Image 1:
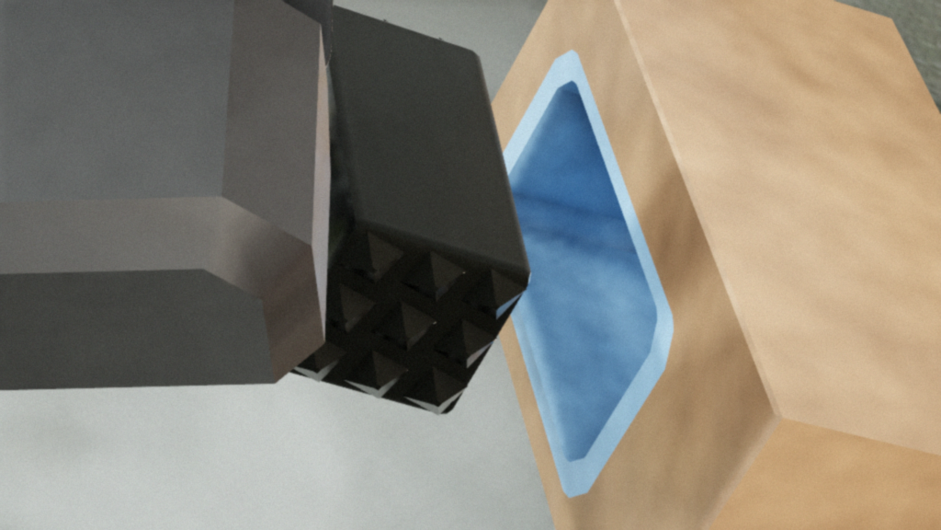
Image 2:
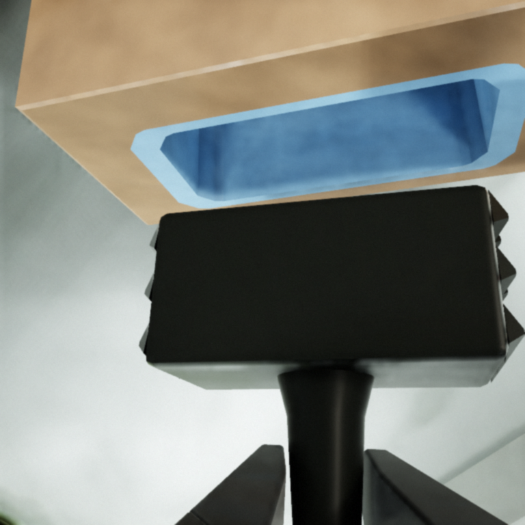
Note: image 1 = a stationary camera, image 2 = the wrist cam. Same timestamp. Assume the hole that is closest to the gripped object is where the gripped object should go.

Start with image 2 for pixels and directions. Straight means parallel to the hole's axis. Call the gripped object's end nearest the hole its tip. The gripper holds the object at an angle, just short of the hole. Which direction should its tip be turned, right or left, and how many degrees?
Left, 3 degrees

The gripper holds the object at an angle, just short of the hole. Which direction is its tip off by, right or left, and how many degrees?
Right, 3 degrees

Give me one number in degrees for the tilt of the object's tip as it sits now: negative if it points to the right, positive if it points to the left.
-3°

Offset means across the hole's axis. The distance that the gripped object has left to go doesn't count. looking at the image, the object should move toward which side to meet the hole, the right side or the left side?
the right side

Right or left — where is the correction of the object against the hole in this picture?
Right
